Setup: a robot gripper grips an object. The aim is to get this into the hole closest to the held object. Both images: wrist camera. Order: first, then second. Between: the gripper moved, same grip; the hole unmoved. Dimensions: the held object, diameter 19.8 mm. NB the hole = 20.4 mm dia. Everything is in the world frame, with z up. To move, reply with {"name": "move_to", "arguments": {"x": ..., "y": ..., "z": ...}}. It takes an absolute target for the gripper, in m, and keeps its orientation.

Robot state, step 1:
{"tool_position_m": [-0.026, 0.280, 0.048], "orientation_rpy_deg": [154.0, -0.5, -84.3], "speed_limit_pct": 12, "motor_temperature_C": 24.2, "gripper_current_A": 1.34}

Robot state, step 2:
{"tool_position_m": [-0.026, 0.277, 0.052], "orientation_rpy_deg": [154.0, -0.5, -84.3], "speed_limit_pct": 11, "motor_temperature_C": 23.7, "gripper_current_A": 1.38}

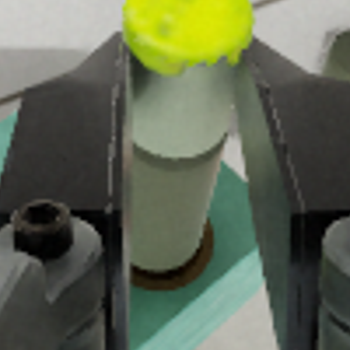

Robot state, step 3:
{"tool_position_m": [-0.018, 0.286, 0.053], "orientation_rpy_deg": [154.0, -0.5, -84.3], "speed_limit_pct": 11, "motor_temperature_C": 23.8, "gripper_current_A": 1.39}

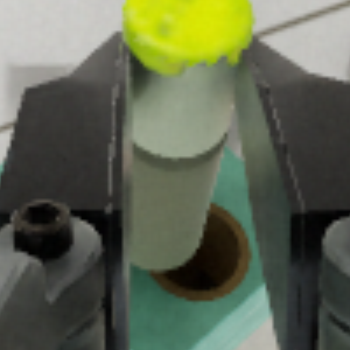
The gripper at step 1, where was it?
[-0.026, 0.280, 0.048]
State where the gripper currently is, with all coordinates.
[-0.018, 0.286, 0.053]
